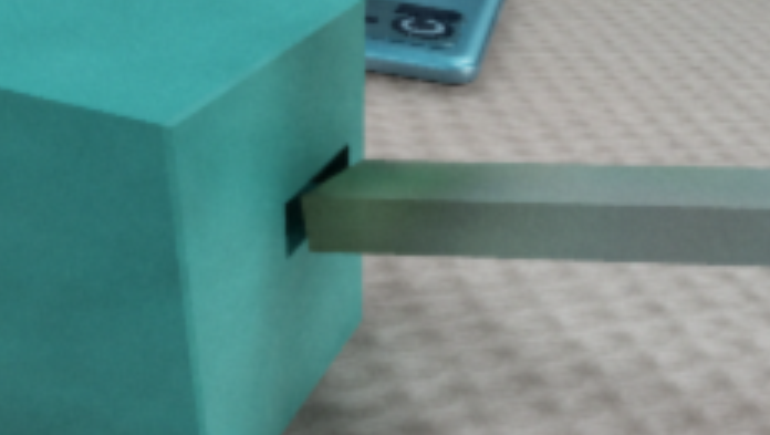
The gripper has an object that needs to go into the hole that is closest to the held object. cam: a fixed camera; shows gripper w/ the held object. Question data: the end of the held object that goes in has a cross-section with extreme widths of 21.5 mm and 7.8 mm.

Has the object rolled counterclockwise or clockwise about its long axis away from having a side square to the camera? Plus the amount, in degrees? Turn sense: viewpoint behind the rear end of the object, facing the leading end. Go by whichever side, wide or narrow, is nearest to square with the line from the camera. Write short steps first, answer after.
Across its leading end, its midline runs from [332, 176] to [339, 228]
Square to the camera, that would run from [335, 175] to [336, 230]
So it's rolled about 17° counterclockwise
Final answer: counterclockwise, 17 deg
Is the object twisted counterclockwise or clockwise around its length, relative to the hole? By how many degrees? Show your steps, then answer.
Across its leading end, its midline runs from [332, 176] to [339, 228]
Matched to the hole, that would run from [330, 178] to [341, 227]
So it's rolled about 10° clockwise
Final answer: clockwise, 10 deg
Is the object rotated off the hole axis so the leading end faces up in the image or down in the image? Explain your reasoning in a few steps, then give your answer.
Leading end at [336, 202]
50 mm back along its center line: [681, 211]
If it were straight, that would be at [672, 279]
The difference has a component of 67.4 px up in the image
At about 7.13 px/mm, that's 67.4 / 7.13 = 9.5 mm
Its rear end leans asin(9.5 / 50) = 11° that way, so its leading end points down in the image
Final answer: down
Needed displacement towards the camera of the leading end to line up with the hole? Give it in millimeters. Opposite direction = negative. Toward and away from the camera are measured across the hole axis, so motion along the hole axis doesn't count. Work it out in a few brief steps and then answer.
Leading end at [336, 202], hole at [319, 197]
Gap along the axis ≈ 3.0 mm
Pushed straight in, it lands at [316, 198]
Its miss has a component of 2.9 px closer to the camera
Scale that way ≈ 2.6 px/mm
Offset = 2.9 / 2.6 = 1.1 mm
Final answer: -1.1
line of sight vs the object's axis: 67 deg
